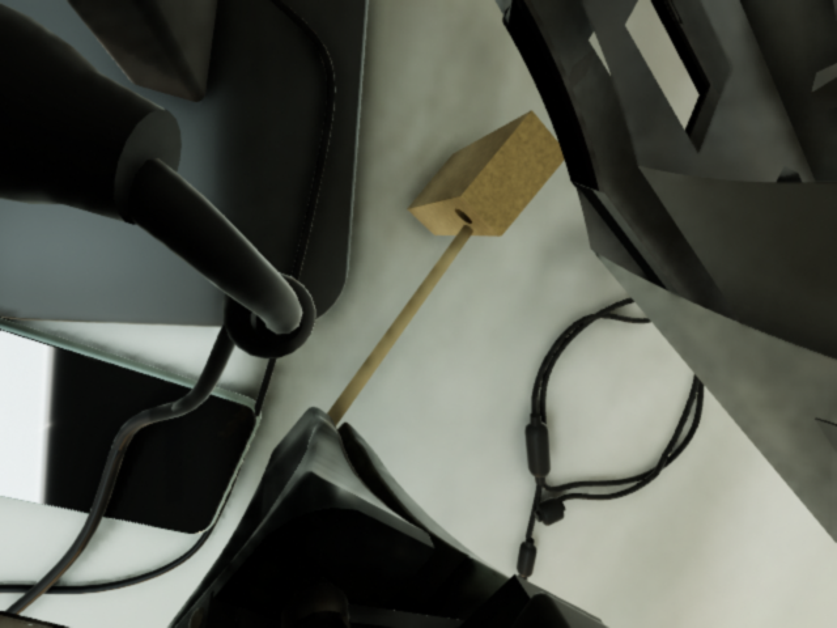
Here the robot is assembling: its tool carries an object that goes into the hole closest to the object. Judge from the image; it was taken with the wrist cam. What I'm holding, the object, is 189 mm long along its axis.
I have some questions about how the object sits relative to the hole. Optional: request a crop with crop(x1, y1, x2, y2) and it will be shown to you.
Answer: crop(370, 160, 510, 300)
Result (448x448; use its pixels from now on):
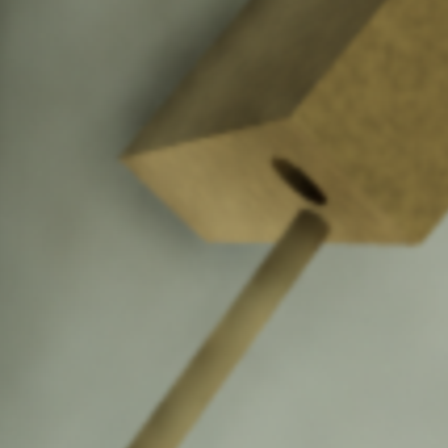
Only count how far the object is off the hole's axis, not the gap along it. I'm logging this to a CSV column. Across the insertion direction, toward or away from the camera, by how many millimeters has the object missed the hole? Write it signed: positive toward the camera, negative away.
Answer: 3
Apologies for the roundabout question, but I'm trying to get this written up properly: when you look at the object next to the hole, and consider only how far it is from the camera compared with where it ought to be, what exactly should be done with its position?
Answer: Move it farther from the camera
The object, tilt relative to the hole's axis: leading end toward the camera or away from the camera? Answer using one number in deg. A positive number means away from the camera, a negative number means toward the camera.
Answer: 10
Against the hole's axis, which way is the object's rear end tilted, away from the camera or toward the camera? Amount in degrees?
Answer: 10° toward
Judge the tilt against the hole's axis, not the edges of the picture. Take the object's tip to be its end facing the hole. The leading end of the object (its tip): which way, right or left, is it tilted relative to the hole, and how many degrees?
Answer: Left, 3°
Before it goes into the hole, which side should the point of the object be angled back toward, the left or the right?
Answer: It should be angled back toward the right.
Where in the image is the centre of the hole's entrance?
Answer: [298, 181]
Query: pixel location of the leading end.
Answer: [314, 222]
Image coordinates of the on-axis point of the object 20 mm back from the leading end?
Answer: [214, 361]
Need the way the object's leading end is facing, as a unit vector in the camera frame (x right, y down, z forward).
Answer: [0.57, -0.80, 0.19]
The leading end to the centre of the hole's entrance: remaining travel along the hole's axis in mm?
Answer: 3 mm
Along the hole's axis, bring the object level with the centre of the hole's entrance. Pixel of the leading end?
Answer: [332, 200]
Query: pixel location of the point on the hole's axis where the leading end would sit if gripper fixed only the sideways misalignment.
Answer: [281, 202]
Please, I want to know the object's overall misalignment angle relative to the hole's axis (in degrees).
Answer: 11
